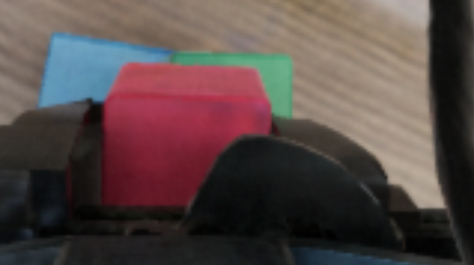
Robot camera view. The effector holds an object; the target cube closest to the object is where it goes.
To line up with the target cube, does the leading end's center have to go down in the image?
no
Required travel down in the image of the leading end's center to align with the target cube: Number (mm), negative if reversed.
-4
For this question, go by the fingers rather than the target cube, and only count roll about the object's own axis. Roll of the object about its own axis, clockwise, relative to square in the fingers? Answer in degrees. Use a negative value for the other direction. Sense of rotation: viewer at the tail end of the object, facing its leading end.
1.9
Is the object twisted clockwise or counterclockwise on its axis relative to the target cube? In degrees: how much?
1.6° clockwise
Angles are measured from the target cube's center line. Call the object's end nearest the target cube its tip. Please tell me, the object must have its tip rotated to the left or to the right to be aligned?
To the left.
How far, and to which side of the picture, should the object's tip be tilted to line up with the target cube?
8.7° to the left
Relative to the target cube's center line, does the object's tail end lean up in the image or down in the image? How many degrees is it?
15.1° down
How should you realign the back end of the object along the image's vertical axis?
Tilt it up
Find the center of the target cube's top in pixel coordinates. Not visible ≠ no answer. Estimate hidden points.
[232, 115]
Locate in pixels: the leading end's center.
[185, 132]
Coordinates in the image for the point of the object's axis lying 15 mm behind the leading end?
[185, 153]
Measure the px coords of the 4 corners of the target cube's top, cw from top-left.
[169, 50], [294, 53], [294, 179], [167, 181]
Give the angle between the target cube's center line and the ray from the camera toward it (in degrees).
12.3
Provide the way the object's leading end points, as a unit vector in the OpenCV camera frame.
[-0.05, -0.19, 0.98]
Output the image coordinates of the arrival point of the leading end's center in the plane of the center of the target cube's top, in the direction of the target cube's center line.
[179, 131]
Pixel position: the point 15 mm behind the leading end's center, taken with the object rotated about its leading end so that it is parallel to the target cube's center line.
[197, 133]
